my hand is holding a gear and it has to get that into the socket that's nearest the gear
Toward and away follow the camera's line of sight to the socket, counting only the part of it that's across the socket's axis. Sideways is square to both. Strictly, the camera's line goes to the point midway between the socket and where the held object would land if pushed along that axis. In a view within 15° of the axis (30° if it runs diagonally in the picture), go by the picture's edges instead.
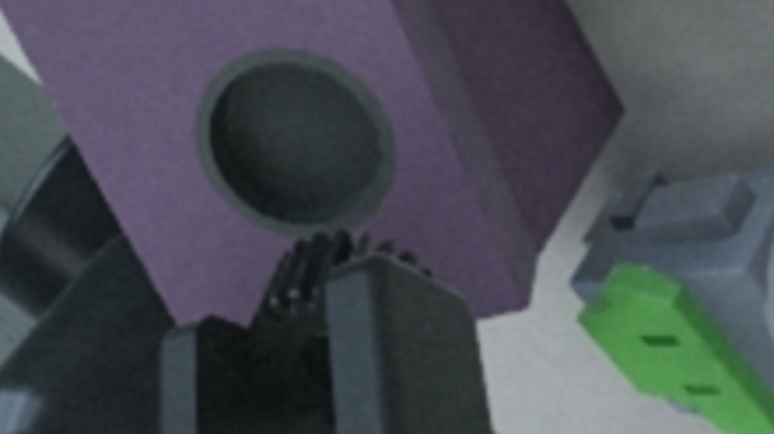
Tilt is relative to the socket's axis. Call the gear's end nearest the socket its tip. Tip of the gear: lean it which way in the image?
Right
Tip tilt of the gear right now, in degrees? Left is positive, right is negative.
+4°
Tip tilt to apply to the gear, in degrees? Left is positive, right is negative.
-4°
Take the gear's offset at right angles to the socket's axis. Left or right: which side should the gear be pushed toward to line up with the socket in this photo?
left
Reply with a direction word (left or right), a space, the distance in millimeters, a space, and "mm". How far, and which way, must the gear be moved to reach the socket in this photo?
left 16.9 mm
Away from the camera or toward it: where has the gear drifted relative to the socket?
Away from it
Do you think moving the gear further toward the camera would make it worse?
No
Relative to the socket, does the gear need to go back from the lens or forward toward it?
Forward toward the lens, 3.8 mm.
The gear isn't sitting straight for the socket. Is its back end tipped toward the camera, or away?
Away
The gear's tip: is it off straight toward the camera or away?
Toward, by 6°.
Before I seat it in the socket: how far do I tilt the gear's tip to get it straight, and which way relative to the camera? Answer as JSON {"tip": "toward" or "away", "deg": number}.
{"tip": "away", "deg": 6}
